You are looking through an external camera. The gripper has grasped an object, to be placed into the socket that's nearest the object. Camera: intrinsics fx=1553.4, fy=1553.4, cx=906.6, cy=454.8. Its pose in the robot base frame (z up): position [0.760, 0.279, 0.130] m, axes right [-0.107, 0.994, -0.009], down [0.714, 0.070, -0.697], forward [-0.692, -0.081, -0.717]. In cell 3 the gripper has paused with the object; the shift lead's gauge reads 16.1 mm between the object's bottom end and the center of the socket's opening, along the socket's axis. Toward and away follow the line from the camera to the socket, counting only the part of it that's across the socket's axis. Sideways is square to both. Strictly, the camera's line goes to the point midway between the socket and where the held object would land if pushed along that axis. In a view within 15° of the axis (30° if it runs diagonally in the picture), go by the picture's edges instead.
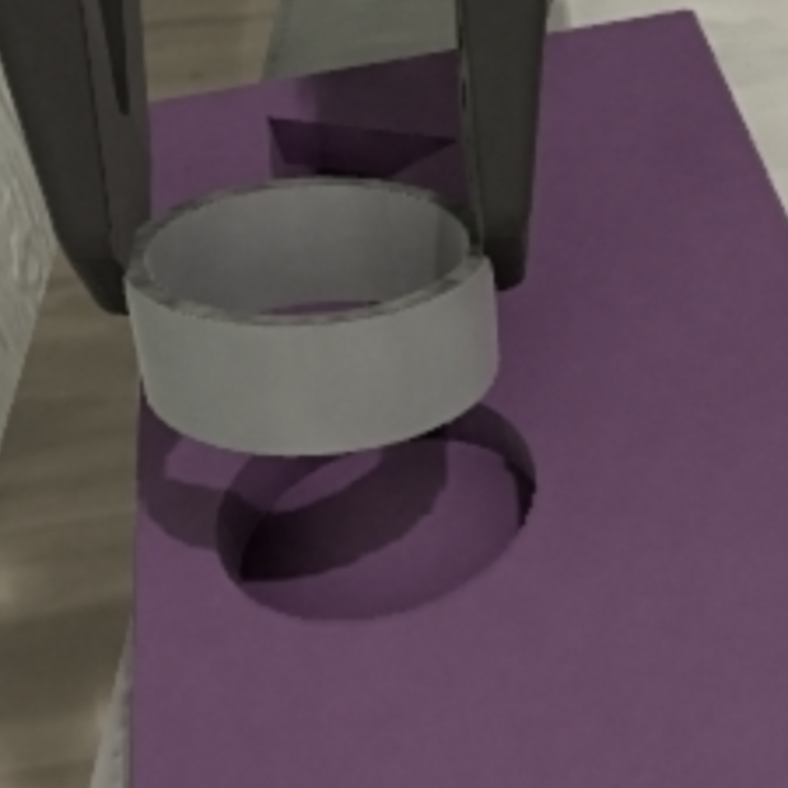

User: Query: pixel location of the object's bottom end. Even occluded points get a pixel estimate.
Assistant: [327, 366]
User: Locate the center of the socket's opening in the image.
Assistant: [377, 498]
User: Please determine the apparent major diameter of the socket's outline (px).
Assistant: 329 px
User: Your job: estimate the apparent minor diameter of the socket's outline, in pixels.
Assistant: 218 px
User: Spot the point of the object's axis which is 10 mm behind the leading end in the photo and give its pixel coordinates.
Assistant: [313, 255]
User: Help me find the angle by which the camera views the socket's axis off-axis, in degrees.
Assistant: 46 degrees
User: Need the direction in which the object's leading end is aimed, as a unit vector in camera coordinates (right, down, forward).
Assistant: [-0.09, 0.84, 0.53]
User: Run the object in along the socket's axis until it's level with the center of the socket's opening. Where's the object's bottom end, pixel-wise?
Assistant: [376, 498]
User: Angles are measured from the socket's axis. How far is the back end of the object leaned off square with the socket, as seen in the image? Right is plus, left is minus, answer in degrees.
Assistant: 11°
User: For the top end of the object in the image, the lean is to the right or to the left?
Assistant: right
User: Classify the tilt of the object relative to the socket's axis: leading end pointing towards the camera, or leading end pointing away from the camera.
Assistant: Towards
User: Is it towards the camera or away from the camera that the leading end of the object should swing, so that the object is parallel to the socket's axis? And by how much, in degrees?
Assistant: Away, 10 degrees
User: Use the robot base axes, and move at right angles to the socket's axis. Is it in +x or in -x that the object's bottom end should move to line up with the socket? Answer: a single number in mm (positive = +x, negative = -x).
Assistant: 0
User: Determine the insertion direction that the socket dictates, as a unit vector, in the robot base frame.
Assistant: [0.00, 0.00, -1.00]
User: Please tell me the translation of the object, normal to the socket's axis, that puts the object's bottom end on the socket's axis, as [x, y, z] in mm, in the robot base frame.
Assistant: [-0.1, 0.1, 0.0]
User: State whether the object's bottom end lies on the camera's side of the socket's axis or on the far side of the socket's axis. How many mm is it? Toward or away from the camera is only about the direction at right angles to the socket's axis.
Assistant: 0 mm
